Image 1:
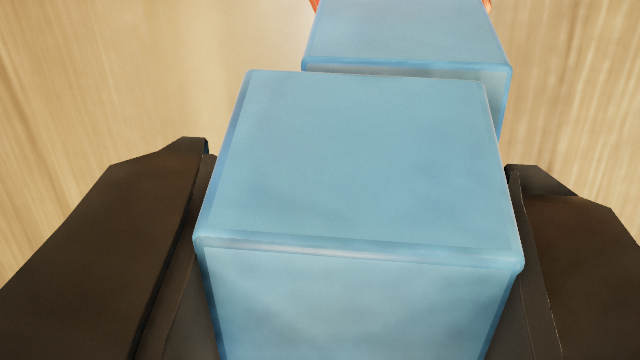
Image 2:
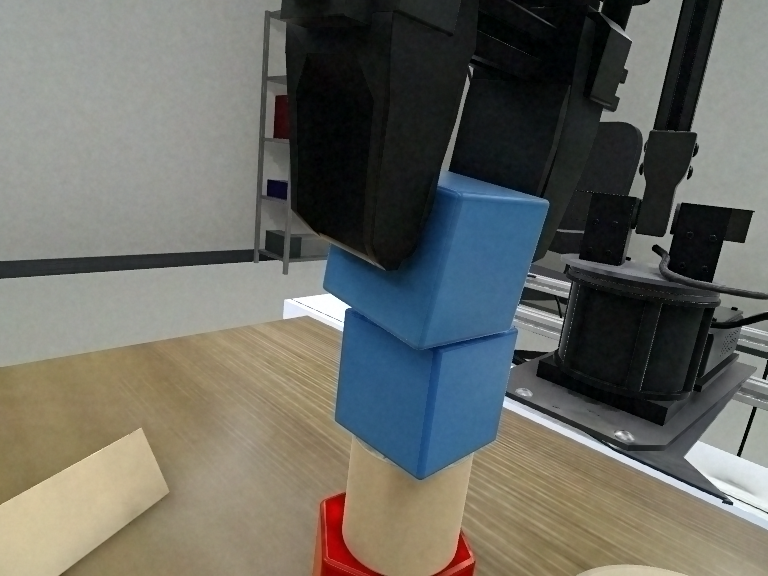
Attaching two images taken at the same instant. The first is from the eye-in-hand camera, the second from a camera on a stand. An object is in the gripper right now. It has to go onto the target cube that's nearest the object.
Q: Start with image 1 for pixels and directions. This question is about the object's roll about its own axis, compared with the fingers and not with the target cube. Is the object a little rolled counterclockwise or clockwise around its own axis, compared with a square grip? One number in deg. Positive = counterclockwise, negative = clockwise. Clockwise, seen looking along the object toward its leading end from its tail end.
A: 0
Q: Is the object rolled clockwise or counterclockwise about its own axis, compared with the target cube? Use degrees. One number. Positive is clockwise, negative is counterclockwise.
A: 1
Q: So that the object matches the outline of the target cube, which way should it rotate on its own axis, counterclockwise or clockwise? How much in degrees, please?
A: counterclockwise, 1°
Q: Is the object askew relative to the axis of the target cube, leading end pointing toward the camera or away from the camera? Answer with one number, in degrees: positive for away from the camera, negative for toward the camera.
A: -7
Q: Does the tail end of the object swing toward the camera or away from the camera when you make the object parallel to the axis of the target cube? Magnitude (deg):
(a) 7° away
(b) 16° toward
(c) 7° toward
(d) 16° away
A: c
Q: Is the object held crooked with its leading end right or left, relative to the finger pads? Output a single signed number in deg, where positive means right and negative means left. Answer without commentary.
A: 0
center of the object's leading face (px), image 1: (357, 164)
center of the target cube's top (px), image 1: (398, 154)
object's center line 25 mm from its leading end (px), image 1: (349, 313)
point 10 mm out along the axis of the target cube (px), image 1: (399, 196)
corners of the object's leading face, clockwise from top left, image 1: (244, 64), (485, 77), (445, 242), (259, 229)
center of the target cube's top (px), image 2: (431, 318)
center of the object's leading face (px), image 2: (416, 310)
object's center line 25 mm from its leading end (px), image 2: (443, 196)
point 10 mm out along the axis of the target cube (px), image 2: (437, 274)
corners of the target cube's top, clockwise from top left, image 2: (342, 307), (425, 295), (521, 328), (439, 350)
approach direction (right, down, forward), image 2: [-0.11, 0.96, 0.24]
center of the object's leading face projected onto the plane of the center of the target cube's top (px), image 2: (414, 321)
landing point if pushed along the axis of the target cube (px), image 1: (357, 154)
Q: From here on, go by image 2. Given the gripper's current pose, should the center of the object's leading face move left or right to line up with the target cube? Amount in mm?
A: right, 3.6 mm
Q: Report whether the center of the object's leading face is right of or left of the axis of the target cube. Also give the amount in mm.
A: left, 3.6 mm
